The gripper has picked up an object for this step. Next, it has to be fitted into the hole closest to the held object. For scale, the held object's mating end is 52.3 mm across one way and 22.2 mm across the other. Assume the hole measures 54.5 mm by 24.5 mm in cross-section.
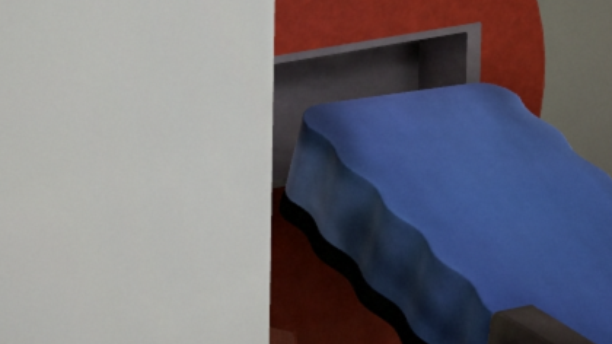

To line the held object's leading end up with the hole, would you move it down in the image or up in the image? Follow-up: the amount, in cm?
Up, 0.40 cm

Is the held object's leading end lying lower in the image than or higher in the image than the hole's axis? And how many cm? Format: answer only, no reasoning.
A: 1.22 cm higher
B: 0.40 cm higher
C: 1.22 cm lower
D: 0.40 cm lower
D

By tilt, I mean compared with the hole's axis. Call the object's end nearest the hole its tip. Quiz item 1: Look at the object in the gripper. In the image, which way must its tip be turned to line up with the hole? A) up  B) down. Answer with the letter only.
B

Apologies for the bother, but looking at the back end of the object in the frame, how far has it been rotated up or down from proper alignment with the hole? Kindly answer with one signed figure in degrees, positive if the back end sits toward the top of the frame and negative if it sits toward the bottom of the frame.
-16°

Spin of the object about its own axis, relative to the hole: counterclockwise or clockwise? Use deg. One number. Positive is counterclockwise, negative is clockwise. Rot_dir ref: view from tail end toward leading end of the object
-2

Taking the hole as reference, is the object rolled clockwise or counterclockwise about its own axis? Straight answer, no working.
Clockwise

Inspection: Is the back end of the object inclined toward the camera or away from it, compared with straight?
The back end is inclined 7° away from the camera.

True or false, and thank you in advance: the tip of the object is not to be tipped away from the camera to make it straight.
False

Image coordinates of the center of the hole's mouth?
(359,107)

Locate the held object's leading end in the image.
(381,137)

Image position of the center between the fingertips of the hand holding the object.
(599,335)

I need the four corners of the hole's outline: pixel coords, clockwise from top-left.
(248,68), (467,31), (464,143), (248,185)

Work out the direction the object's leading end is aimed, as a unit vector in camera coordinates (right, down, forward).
[-0.49, -0.52, 0.70]

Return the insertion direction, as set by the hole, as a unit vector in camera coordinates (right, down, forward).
[-0.53, -0.24, 0.81]

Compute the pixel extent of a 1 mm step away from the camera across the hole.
3.8

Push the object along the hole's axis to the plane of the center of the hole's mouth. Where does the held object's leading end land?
(356,127)

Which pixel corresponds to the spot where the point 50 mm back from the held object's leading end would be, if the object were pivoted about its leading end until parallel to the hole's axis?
(536,202)

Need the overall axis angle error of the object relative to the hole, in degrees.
18 degrees
